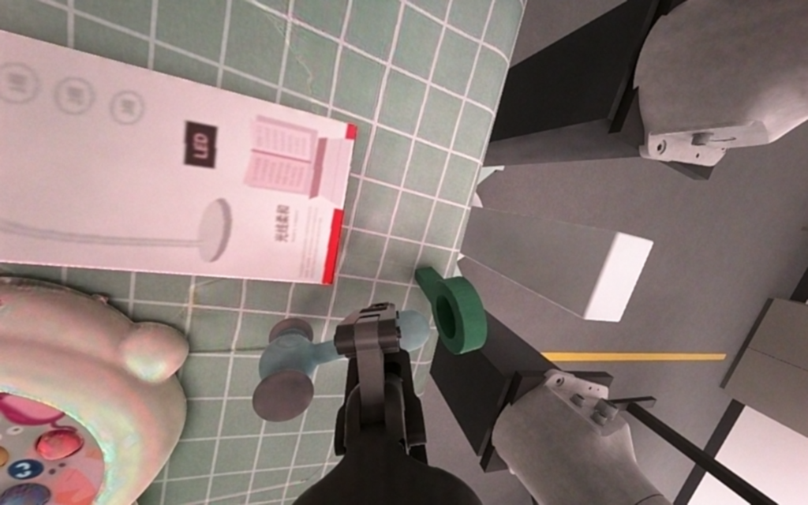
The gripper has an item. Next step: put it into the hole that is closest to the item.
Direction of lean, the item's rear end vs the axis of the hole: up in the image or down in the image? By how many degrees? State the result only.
0°
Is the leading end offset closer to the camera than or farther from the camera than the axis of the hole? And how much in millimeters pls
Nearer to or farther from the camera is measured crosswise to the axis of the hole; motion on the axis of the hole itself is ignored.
Hard to tell from this view: somewhere between 0 mm and 10 mm farther. I'd look again from closer, or from another side.
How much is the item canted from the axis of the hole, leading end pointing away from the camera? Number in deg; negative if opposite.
1
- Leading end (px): x=428, y=324
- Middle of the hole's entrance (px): x=445, y=316
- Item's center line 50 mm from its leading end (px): x=369, y=339
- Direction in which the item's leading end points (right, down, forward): [0.95, -0.16, 0.28]
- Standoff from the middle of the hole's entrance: 14 mm
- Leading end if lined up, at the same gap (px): x=429, y=320
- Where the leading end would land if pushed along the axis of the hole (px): x=444, y=320
